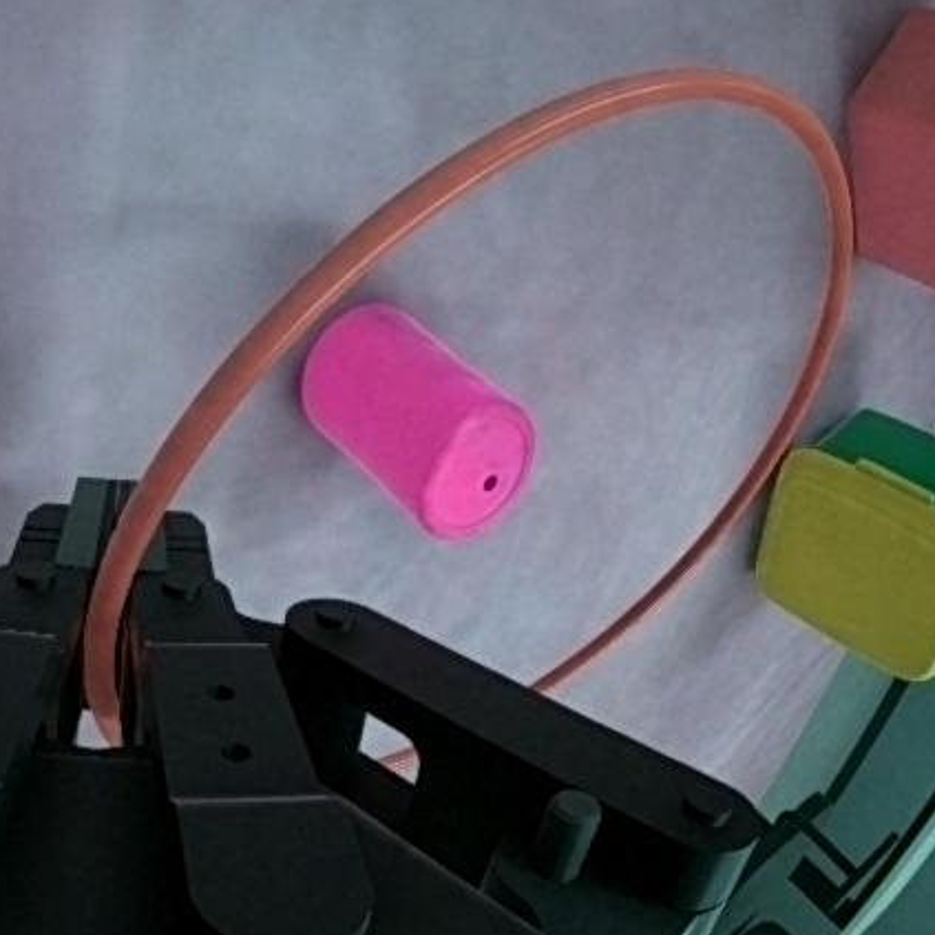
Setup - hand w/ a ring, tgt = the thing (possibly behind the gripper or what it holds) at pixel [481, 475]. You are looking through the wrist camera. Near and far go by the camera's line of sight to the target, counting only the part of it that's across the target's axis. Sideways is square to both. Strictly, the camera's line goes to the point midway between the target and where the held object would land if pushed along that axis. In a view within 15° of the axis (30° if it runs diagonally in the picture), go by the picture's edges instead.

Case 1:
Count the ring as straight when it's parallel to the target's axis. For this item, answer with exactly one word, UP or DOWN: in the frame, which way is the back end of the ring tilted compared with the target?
DOWN
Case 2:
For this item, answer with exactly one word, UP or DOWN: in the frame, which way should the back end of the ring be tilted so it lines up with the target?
UP
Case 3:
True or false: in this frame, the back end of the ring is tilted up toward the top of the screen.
False
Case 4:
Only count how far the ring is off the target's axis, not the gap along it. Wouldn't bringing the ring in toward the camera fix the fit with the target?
No
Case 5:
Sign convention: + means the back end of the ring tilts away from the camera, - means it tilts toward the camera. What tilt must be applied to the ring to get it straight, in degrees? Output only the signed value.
-7
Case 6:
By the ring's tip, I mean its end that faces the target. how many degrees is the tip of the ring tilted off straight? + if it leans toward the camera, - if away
+7°
